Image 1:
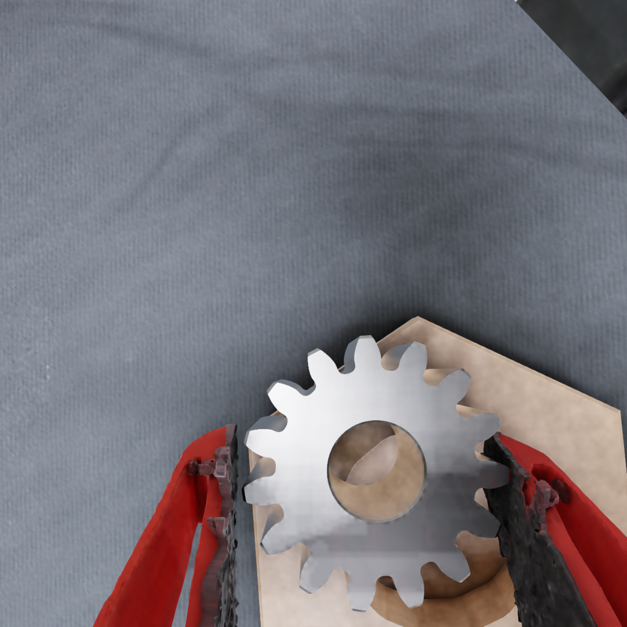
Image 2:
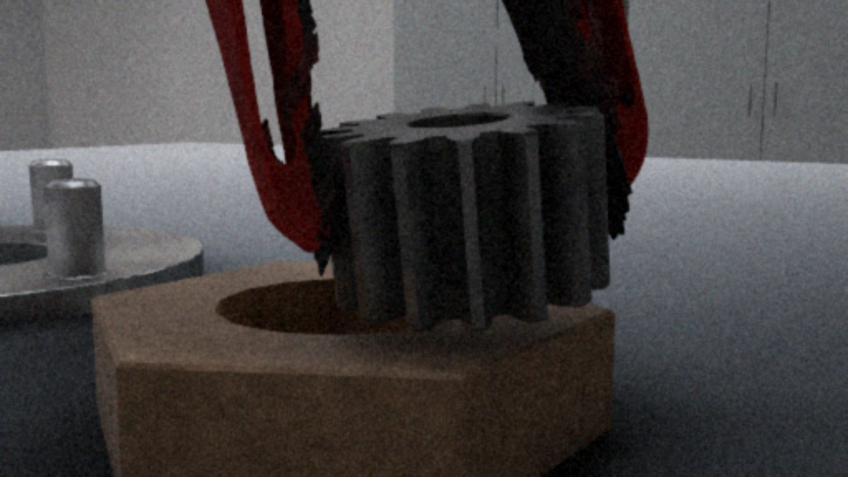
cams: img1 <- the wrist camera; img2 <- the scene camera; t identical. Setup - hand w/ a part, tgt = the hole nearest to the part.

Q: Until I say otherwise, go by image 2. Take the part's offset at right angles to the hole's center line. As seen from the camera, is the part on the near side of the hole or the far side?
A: near
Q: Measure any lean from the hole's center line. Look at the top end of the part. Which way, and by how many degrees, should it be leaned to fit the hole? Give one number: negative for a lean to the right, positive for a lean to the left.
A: -5°
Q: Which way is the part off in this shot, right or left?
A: It's off to the right.
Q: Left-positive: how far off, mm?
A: -20 mm
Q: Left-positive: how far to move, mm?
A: 20 mm
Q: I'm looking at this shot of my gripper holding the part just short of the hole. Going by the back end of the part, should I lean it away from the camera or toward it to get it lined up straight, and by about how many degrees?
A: Away from the camera, 6°
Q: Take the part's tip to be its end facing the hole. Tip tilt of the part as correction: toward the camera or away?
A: As correction, the tip should be tilted 6° toward the camera.
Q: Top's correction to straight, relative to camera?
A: 6° away from the camera.
